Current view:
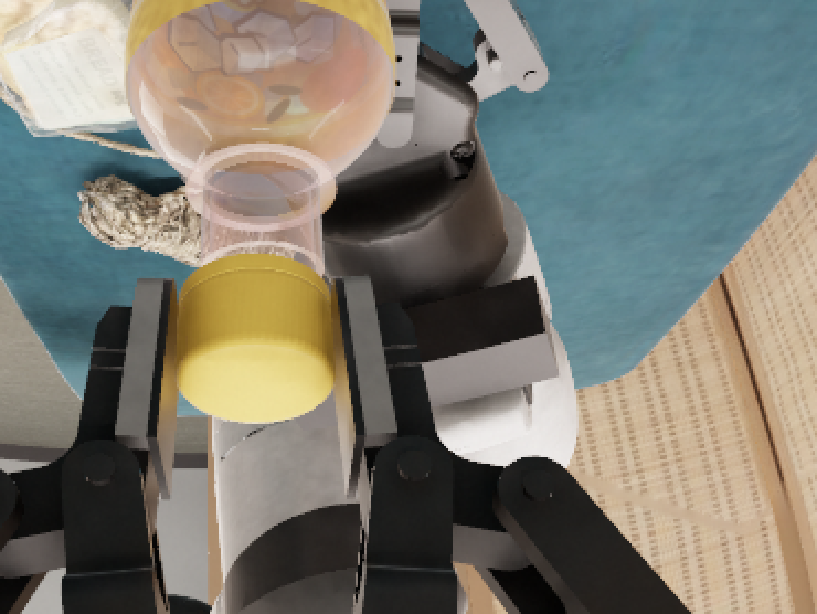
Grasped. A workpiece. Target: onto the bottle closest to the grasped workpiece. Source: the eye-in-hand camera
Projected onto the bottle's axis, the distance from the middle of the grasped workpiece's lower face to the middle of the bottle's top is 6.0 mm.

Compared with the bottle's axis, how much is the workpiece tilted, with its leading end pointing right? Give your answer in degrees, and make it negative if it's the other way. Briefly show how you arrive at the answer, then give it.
Leading end at (254, 303)
20 mm back along its center line: (255, 385)
If it were straight, that would be at (257, 396)
The difference has a component of 1.1 px left
At about 5.37 px/mm, that's 1.1 / 5.37 = 0.2 mm
Its back end leans asin(0.2 / 20) = 1° that way, so its leading end points right
Final answer: 1
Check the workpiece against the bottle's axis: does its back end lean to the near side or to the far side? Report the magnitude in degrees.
Near side, 14°
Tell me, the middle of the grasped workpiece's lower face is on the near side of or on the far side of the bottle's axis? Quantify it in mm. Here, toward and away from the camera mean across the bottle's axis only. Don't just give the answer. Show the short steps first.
Leading end at (254, 303), bottle at (262, 272)
Gap along the axis ≈ 6.0 mm
Pushed straight on, it lands at (254, 278)
Its miss has a component of 5.8 px to the far side
Scale that way ≈ 2.23 px/mm
Offset = 5.8 / 2.23 = 2.6 mm
Final answer: Far side, 2.6 mm
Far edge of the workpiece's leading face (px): (256, 347)
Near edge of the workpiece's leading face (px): (253, 253)
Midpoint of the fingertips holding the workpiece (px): (254, 333)
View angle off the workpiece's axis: 51°
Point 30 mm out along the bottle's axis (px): (266, 411)
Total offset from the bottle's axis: 3.1 mm
